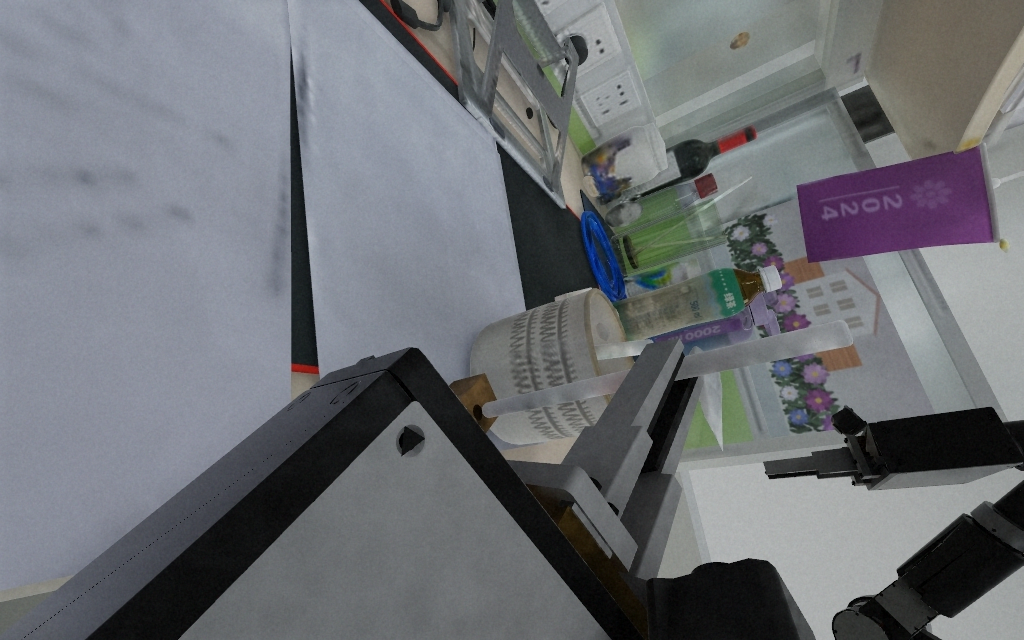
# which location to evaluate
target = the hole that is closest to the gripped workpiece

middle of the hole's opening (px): (477, 412)
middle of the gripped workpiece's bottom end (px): (486, 410)
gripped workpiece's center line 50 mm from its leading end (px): (562, 394)
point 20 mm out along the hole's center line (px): (510, 405)
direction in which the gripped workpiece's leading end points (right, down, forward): [-0.72, 0.29, 0.63]
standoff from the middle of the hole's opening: 3 mm
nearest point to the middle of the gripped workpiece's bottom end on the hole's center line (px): (482, 411)
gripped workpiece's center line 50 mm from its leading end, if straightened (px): (573, 392)
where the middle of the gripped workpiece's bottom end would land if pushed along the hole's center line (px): (481, 411)
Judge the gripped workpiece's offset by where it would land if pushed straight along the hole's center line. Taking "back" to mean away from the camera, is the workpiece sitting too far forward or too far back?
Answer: too far back
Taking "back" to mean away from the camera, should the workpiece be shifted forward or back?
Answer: forward
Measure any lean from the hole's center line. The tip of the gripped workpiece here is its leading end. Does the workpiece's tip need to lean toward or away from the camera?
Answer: It needs to lean toward the camera.
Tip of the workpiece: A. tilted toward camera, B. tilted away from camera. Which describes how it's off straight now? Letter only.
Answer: B
